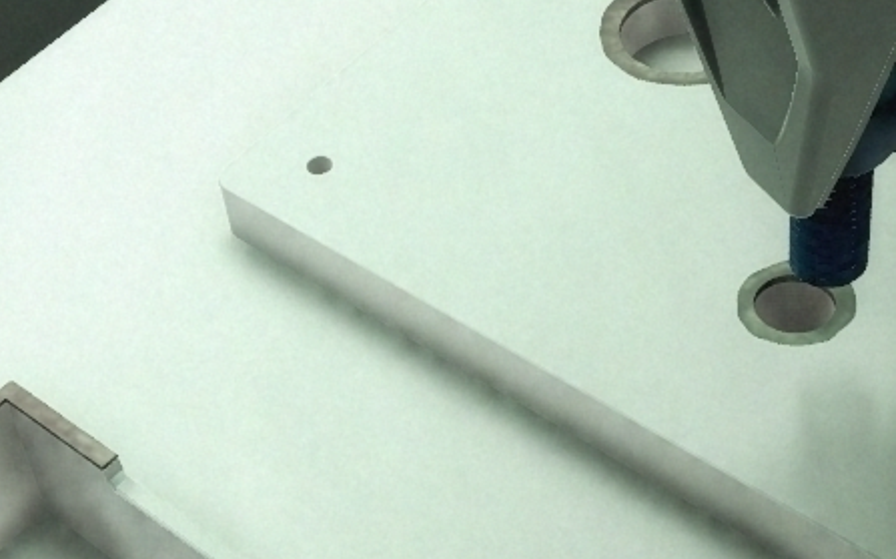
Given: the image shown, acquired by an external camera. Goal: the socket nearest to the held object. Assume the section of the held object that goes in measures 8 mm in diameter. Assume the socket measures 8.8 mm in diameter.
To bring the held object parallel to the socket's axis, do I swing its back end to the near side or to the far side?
Far side

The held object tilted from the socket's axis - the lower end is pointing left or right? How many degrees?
1° left

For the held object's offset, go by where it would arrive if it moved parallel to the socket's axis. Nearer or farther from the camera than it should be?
nearer

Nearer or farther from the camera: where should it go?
farther
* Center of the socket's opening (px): (794, 303)
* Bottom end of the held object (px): (828, 260)
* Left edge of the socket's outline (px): (752, 303)
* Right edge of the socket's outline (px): (835, 304)
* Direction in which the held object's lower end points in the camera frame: [0.19, 0.69, 0.70]
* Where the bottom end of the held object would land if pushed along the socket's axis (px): (828, 349)
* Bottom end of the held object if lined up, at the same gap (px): (792, 215)
